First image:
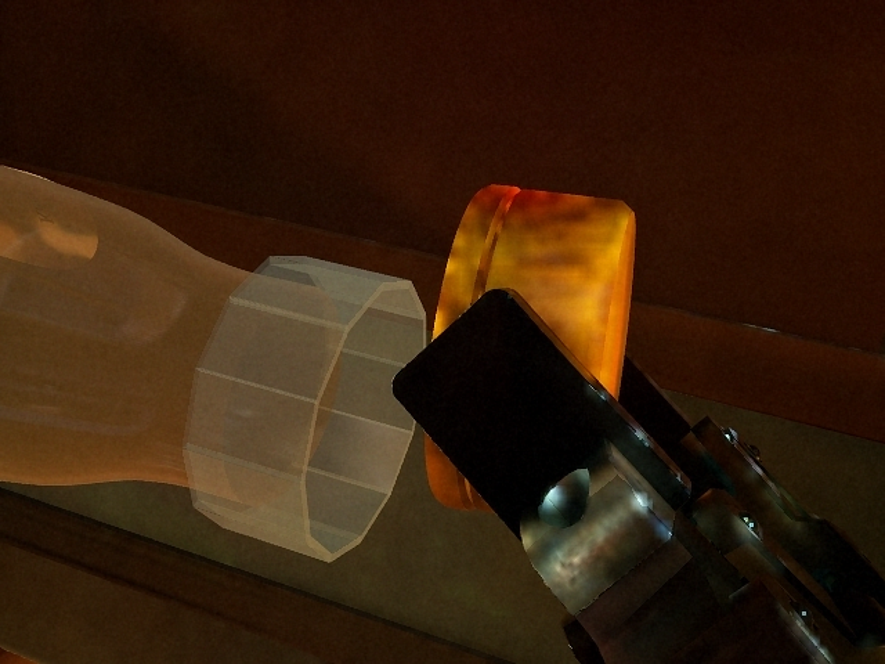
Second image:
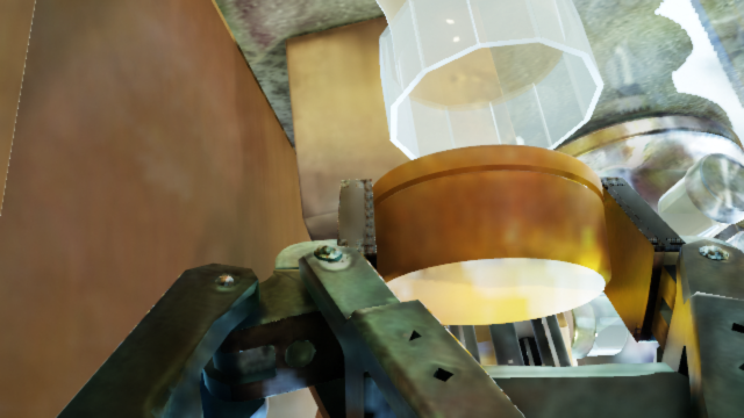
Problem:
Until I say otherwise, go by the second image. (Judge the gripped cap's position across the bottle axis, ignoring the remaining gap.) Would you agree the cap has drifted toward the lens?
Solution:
No
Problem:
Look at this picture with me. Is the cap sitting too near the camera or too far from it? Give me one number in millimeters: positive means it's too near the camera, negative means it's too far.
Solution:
-14.0 mm
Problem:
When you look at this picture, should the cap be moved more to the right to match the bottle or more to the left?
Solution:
right
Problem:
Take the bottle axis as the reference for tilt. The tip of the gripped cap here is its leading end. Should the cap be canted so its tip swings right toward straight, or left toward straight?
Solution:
Left
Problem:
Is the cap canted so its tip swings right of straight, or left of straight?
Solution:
Right
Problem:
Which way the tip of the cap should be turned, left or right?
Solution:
It should be turned to the left.
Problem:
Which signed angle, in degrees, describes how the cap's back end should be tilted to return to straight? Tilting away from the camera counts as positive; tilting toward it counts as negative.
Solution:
-3°
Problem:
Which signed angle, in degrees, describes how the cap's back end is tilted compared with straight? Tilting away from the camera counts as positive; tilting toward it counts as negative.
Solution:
+3°
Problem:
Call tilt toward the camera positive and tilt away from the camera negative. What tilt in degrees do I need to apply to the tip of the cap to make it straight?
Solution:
-3°
